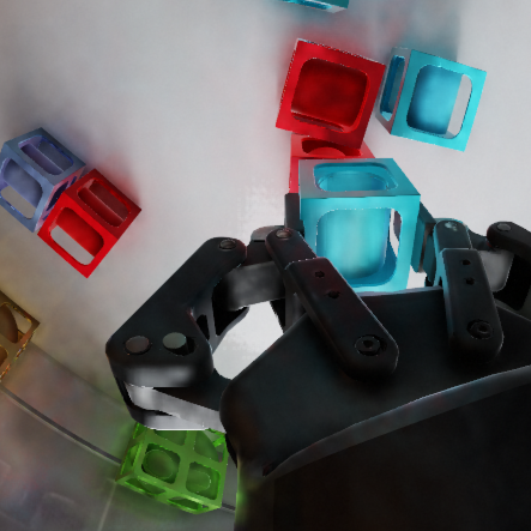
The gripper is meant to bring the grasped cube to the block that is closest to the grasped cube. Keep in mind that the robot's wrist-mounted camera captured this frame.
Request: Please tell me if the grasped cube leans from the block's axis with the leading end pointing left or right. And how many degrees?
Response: left, 1 degree

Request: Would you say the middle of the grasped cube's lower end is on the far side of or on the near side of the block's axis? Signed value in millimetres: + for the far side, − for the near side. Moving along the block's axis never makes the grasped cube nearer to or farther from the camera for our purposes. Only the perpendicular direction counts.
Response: -3.9

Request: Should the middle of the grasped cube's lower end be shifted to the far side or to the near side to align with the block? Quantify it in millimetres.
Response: far side, 3.9 mm

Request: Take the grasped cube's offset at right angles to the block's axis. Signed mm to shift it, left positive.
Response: 5.6 mm

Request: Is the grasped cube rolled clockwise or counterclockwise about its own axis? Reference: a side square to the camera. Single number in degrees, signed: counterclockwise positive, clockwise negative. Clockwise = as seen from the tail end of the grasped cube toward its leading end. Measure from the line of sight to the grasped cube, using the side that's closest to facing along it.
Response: -21
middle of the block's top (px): (332, 198)
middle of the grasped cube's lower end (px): (344, 202)
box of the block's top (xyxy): [287, 156, 378, 236]
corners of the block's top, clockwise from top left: (290, 156), (378, 158), (368, 236), (287, 235)
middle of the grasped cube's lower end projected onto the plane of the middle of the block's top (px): (340, 189)
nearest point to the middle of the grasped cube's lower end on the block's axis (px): (335, 212)
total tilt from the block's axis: 2 degrees
